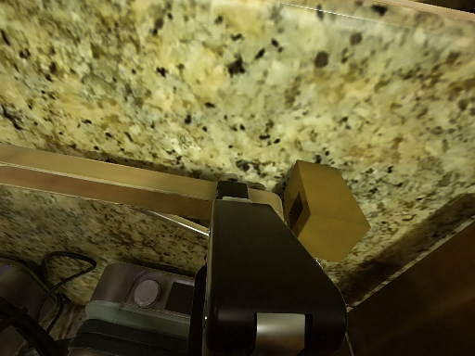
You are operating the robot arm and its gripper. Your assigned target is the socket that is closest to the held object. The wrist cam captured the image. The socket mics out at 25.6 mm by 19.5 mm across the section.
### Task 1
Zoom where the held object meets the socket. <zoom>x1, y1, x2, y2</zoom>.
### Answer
<zoom>190, 110, 360, 280</zoom>
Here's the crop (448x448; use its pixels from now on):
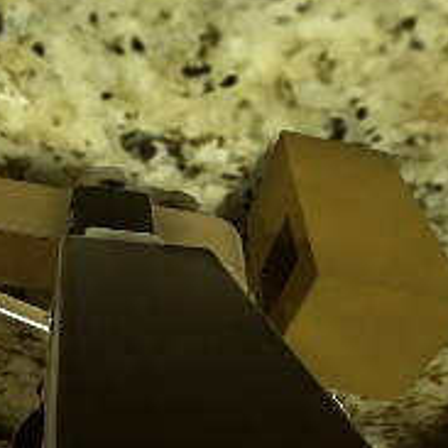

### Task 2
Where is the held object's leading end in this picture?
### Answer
(242, 273)

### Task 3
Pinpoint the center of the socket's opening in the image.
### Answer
(276, 267)

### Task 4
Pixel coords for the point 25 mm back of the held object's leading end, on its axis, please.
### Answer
(158, 258)

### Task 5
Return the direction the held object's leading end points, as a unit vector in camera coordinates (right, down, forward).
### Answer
[0.98, 0.18, 0.04]

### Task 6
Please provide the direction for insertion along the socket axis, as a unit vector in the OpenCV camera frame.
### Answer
[0.98, 0.21, -0.01]

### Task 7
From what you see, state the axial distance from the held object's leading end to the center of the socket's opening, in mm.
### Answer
9

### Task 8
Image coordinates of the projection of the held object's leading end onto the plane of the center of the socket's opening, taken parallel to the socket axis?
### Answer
(271, 279)

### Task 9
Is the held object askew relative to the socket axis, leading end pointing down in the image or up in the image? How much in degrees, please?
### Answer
2.0 degrees up

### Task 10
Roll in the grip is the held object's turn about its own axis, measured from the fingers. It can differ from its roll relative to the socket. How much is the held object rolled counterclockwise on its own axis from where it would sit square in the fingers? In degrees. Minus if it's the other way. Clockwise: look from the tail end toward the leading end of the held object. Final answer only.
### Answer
-1.1

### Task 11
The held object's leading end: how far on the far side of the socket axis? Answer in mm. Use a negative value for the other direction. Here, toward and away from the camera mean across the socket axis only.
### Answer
3
